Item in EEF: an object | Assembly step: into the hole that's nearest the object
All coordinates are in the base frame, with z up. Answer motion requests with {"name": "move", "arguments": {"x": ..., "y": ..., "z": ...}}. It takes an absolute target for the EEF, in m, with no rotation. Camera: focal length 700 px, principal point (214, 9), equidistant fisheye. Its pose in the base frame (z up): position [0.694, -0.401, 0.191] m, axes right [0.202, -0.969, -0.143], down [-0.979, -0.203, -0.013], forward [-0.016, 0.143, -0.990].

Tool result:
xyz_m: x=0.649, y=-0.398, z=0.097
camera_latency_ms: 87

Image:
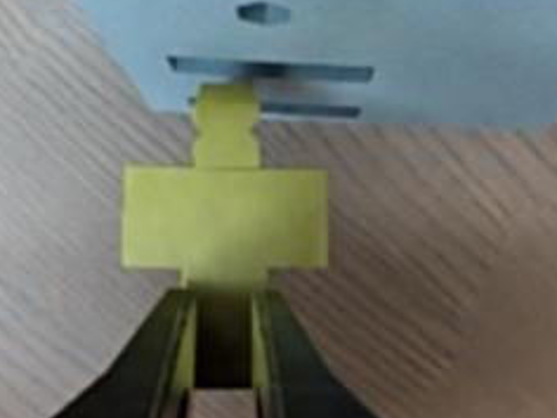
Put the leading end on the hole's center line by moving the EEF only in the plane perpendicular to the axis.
{"name": "move", "arguments": {"x": 0.650, "y": -0.405, "z": 0.096}}
